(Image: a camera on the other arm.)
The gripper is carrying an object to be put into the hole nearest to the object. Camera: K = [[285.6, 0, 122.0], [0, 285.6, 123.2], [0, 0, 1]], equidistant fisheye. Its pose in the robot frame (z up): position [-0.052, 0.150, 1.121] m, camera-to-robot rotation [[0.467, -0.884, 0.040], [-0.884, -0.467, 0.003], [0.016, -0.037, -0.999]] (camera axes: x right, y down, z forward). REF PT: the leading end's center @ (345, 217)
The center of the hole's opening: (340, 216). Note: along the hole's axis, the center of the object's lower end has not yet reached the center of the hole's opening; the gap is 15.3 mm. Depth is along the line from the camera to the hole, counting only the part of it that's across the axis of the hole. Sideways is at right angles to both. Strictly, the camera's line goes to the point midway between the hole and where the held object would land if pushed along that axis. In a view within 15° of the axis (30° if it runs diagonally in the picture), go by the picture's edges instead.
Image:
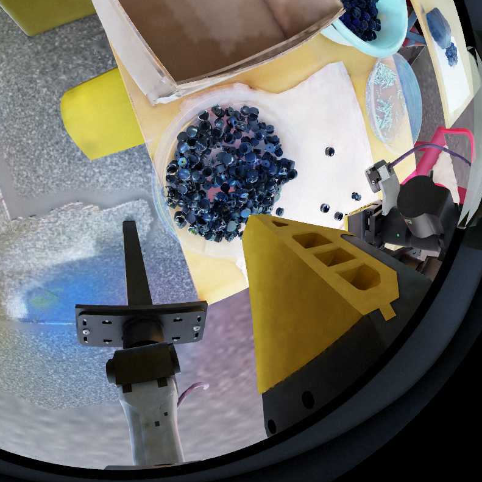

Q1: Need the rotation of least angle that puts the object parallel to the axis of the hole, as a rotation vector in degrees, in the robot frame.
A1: [-6, -5, 0]
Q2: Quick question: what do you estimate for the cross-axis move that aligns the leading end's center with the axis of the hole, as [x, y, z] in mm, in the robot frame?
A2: [-2.4, -2.3, 0.0]
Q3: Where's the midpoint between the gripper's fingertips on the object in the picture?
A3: (346, 217)
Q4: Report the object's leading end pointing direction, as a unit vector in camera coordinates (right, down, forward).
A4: [-0.15, 0.06, 0.99]
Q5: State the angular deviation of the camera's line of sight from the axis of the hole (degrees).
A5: 48 degrees
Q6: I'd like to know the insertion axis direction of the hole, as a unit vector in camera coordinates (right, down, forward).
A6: [-0.02, 0.04, 1.00]
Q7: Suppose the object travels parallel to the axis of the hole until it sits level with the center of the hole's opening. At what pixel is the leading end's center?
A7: (340, 215)
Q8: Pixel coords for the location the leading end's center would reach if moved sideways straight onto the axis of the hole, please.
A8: (345, 218)
